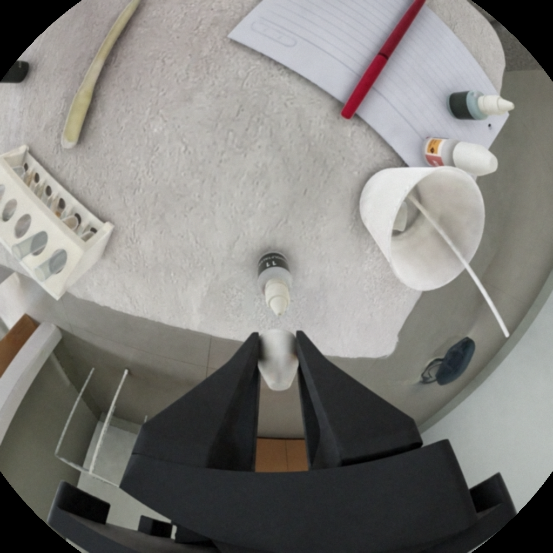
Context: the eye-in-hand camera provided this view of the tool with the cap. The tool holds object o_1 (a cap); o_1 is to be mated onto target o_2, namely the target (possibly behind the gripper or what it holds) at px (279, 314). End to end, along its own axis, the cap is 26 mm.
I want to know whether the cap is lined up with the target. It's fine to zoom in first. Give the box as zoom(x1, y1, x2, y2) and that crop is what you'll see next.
zoom(220, 280, 330, 390)
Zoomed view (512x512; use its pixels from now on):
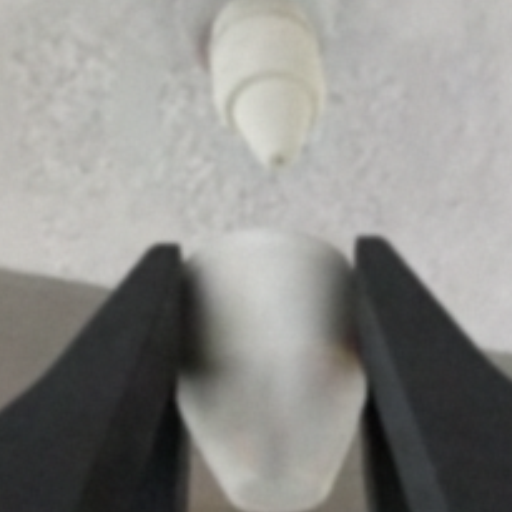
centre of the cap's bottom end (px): (264, 286)
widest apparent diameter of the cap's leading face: 182 px
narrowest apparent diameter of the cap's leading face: 112 px
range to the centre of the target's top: 12.1 cm
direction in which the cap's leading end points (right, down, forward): [-0.05, -0.57, 0.82]
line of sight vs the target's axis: 40°
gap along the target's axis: 12.4 mm
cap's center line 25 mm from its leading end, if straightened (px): (279, 481)
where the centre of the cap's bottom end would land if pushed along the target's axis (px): (259, 208)
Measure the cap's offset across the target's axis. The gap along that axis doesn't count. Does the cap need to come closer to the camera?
Yes.
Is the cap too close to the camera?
No.
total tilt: 4°
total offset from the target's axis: 7.4 mm
